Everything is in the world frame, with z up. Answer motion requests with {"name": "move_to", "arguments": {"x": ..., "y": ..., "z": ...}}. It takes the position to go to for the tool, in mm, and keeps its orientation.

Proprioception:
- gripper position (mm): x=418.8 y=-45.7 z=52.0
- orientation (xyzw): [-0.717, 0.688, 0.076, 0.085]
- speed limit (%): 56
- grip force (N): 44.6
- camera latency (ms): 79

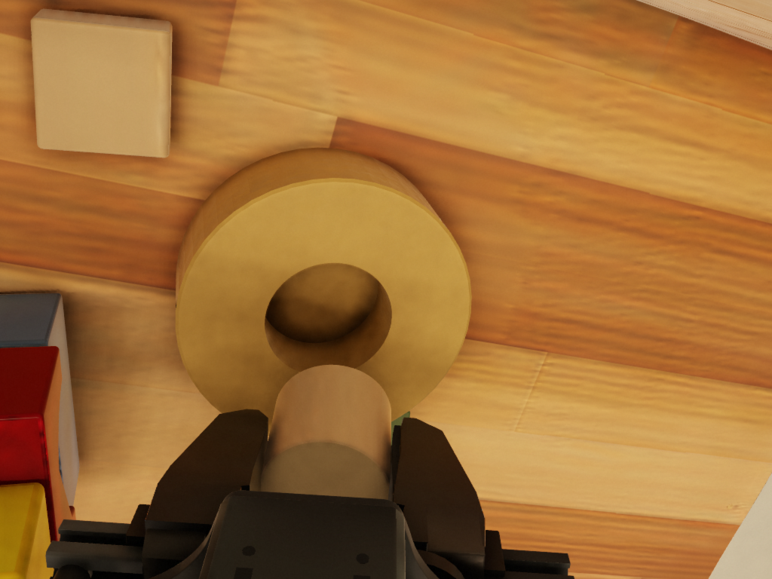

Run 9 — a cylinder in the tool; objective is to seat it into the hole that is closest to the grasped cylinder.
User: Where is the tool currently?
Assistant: x=418.8 y=-45.7 z=52.0
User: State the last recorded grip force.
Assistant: 44.6 N
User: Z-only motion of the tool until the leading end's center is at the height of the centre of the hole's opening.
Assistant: {"name": "move_to", "arguments": {"x": 418.8, "y": -45.7, "z": 35.8}}
